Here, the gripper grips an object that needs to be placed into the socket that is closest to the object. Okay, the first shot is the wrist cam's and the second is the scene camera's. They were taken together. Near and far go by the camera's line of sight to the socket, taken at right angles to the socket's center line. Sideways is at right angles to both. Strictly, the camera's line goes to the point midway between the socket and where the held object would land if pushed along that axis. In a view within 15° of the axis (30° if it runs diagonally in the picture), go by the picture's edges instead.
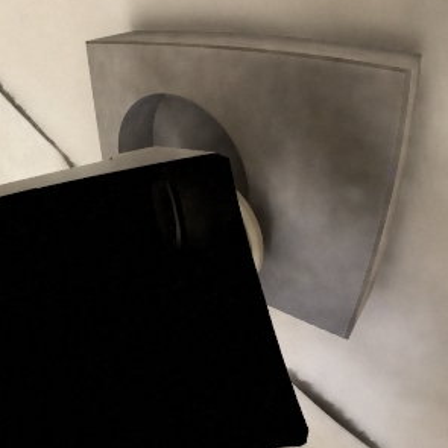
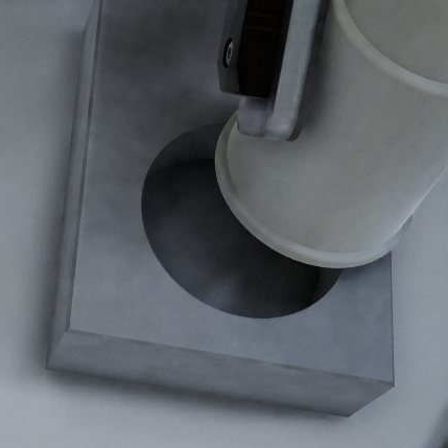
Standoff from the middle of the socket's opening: 5.9 mm
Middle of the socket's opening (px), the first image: [175, 175]
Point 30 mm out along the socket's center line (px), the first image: [96, 222]
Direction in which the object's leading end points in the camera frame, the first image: [0.60, -0.41, 0.69]
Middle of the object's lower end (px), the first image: [188, 231]
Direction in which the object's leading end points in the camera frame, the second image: [-0.19, 0.49, 0.85]
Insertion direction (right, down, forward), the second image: [-0.17, 0.38, 0.91]
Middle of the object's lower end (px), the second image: [312, 180]
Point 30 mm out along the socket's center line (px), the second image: [298, 147]
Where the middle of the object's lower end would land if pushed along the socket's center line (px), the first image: [201, 221]
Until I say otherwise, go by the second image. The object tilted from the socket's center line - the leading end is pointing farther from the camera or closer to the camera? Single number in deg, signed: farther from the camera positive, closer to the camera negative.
-6
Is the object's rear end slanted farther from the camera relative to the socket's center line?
Yes
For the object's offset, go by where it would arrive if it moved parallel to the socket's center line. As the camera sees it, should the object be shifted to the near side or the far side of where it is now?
the near side
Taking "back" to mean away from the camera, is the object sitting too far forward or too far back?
too far back
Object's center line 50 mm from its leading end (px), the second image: [421, 20]
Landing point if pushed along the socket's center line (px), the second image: [302, 192]
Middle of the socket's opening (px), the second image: [246, 216]
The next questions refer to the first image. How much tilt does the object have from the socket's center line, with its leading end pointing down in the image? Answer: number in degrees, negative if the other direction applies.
-5
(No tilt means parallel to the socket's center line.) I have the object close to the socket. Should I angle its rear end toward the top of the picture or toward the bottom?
Top
